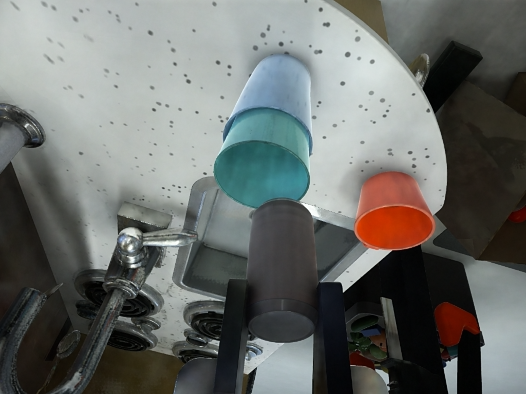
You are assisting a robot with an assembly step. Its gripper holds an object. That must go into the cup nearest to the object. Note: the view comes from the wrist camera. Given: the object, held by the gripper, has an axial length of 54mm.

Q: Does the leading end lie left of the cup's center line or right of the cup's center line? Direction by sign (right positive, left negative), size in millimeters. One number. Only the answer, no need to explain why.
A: 13
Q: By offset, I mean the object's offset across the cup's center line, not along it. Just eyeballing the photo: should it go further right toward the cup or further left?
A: It should go further left.
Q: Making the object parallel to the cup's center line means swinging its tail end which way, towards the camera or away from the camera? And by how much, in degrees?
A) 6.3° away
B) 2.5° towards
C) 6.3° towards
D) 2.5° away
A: A
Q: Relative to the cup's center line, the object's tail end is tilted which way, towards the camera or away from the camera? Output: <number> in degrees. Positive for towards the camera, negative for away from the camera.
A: 6.3
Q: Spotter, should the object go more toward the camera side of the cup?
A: Yes
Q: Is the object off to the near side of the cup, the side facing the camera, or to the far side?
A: far
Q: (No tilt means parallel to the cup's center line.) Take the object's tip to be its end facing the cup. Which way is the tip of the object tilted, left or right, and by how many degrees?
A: Left, 5.5 degrees
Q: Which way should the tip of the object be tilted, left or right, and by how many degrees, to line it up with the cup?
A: Right, 5.5 degrees
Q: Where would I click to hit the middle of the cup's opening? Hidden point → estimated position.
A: (261, 178)
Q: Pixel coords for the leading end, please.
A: (282, 216)
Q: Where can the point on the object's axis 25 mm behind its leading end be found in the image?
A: (281, 260)
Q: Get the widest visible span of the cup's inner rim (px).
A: 93
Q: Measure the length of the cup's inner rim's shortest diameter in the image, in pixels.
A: 63
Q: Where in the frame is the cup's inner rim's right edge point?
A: (306, 186)
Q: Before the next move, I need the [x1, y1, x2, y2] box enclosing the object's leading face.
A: [255, 196, 309, 233]
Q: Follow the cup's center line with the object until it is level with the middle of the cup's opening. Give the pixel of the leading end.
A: (286, 184)
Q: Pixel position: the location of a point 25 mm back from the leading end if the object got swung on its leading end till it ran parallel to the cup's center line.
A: (275, 263)
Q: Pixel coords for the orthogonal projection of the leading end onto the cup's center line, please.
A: (254, 209)
